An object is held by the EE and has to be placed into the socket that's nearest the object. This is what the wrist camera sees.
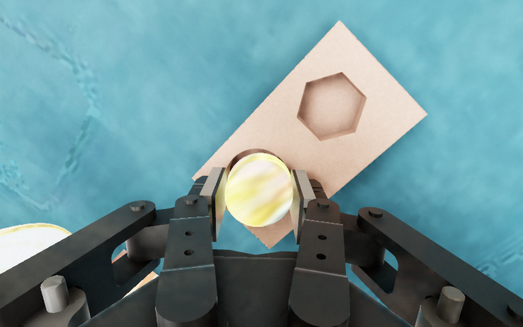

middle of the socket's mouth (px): (256, 180)
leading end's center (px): (259, 184)
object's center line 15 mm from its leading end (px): (258, 191)
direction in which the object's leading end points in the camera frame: [0.01, -0.17, 0.99]
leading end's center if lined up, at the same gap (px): (255, 182)
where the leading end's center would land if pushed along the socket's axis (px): (260, 181)
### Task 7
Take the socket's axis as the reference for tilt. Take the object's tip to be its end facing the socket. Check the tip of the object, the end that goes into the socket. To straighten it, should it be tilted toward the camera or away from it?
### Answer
Toward the camera
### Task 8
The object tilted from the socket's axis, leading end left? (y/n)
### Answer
yes
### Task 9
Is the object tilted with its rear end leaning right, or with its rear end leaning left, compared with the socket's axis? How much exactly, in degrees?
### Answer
3° right
